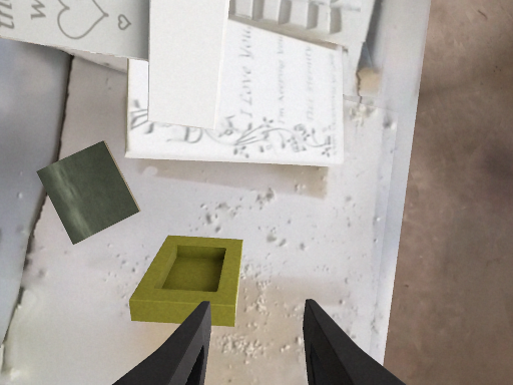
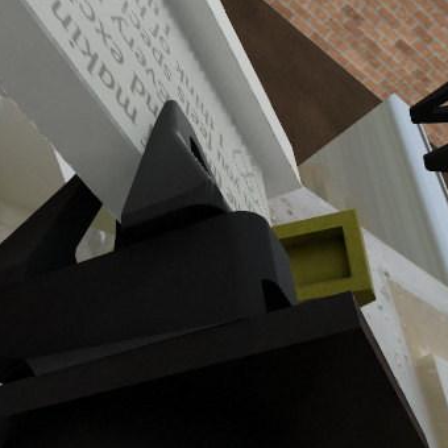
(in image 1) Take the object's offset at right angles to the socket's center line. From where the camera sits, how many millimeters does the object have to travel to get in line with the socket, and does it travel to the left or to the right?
2 mm, to the right
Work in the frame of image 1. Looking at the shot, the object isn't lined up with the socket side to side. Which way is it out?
Left
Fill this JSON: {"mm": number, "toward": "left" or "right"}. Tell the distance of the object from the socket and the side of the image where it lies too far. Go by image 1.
{"mm": 2, "toward": "left"}
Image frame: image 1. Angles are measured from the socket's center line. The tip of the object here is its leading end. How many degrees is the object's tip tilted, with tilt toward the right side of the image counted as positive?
-5°
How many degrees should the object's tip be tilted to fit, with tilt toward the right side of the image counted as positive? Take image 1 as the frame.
5°
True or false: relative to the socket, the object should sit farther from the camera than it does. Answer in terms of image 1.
False
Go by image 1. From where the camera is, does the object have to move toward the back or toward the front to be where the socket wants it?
front
